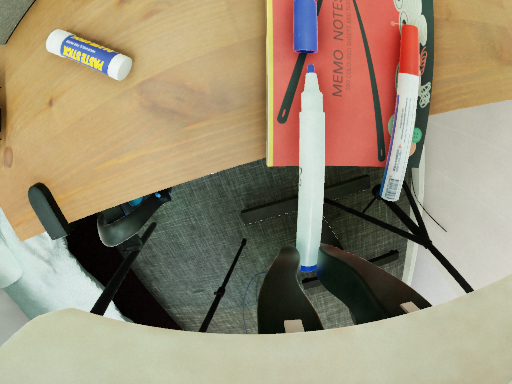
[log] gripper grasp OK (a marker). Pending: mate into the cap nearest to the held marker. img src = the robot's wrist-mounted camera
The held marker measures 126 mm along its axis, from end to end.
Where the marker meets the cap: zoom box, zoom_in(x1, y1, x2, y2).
zoom_in(250, 30, 350, 130)
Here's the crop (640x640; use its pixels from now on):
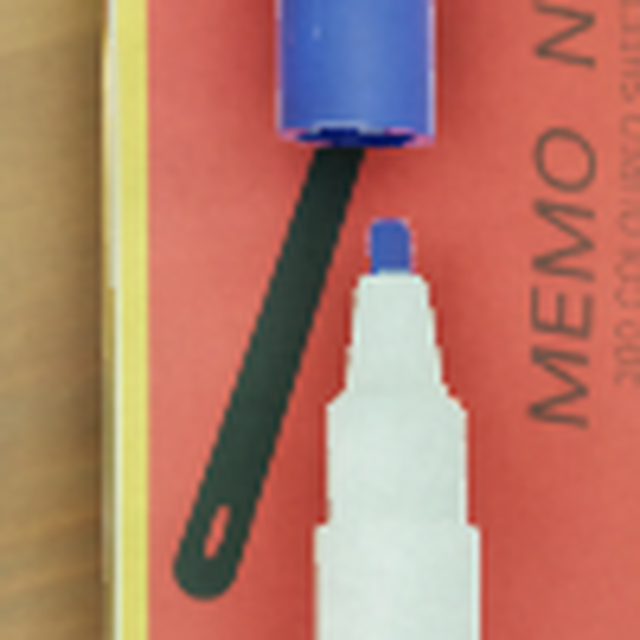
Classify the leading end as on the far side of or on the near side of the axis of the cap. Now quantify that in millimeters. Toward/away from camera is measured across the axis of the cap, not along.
Hard to tell from this view: probably between 20.0 mm to the near side and 2.0 mm to the near side. I'd look again from closer, or from another side.
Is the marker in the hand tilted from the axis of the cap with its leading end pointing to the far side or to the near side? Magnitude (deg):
14 degrees to the far side
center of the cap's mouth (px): (356, 137)
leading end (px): (389, 222)
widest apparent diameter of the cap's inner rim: 128 px
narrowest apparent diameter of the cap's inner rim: 17 px
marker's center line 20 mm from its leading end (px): (396, 430)
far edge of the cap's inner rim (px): (357, 145)
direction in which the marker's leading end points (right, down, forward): [-0.01, -0.98, -0.20]
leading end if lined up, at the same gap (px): (356, 228)
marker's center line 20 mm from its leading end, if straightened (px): (384, 434)
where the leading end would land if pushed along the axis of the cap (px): (389, 125)
